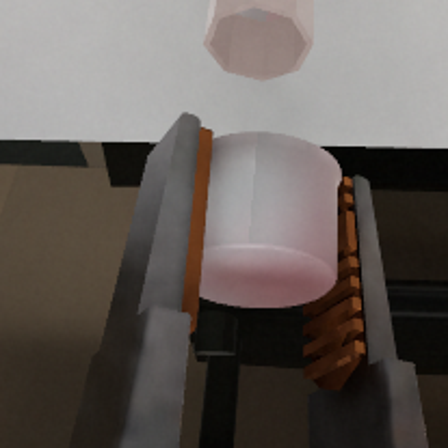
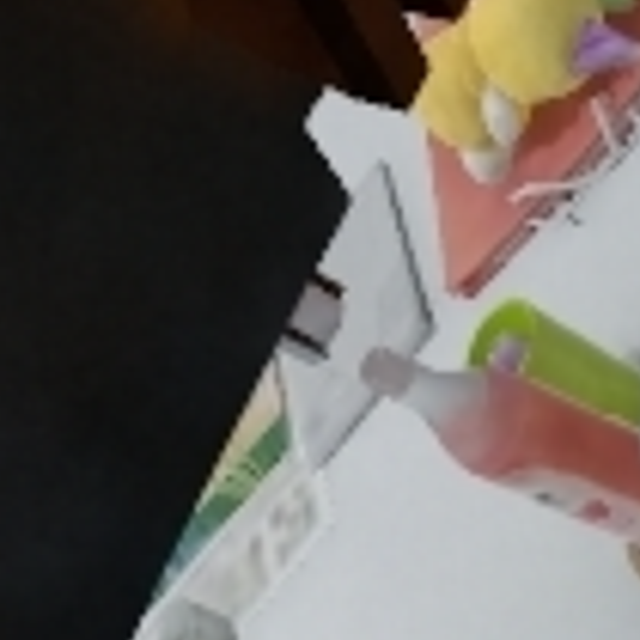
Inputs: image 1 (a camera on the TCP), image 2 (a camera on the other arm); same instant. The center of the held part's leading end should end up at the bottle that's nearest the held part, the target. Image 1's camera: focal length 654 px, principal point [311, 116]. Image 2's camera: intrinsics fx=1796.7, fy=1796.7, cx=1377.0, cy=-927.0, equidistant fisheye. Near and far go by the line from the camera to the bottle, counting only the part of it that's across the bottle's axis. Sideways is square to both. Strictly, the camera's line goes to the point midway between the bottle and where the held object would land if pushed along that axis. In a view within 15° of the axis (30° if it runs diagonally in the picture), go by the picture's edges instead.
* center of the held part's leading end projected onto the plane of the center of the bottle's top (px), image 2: [378, 351]
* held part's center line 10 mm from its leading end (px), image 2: [309, 314]
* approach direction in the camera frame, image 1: [0.01, -0.77, 0.63]
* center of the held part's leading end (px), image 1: [263, 175]
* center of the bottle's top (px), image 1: [258, 44]
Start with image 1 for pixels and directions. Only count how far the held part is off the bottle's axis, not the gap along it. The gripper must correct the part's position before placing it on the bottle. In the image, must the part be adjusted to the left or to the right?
To the left
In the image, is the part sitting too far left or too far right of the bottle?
Right
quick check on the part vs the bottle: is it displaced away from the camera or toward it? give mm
away from the camera, 6.9 mm
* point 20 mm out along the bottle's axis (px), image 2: [337, 346]
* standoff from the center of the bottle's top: 30.4 mm
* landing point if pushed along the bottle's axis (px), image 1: [270, 66]
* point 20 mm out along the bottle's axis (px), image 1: [252, 113]
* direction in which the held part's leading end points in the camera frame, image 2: [0.54, 0.75, 0.39]
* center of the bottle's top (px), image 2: [371, 363]
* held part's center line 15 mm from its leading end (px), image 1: [258, 244]
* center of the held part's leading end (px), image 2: [325, 324]
